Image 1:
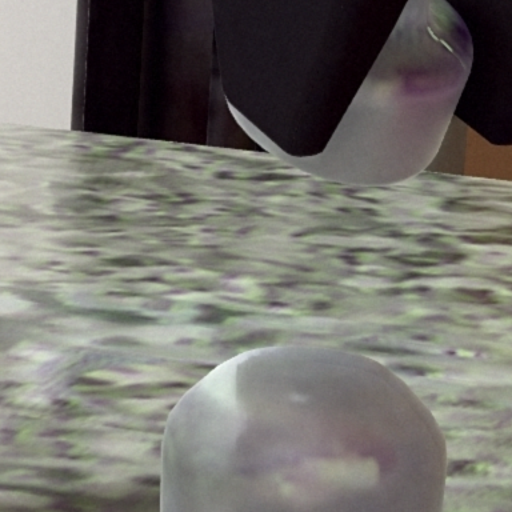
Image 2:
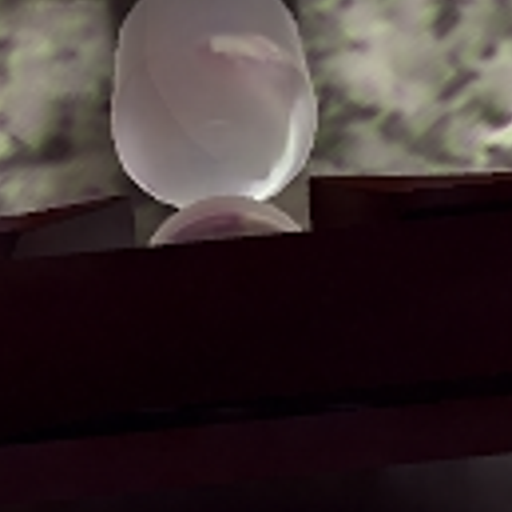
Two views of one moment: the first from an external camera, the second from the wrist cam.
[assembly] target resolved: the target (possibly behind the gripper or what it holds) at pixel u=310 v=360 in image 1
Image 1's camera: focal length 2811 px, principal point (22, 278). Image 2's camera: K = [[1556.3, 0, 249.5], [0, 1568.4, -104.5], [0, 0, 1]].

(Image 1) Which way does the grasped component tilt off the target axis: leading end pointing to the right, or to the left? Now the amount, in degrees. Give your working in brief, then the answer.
Leading end at (328, 118)
10 mm back along its center line: (361, 39)
If it were straight, that would be at (335, 19)
The difference has a component of 27.5 px to the right
At about 10.11 px/mm, that's 27.5 / 10.11 = 2.7 mm
Its back end leans asin(2.7 / 10) = 16° that way, so its leading end points to the left
=> Left, 16°

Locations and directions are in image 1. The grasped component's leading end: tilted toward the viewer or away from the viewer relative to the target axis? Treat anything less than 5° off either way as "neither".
Away
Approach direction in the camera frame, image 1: [-0.04, 0.97, 0.23]
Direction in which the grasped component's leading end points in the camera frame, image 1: [-0.26, 0.74, 0.62]
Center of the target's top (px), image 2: (218, 161)
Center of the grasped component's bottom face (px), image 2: (229, 286)
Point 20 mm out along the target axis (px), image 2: (226, 257)
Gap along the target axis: 25.5 mm
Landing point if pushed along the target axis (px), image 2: (218, 160)
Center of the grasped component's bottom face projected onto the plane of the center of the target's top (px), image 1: (310, 361)
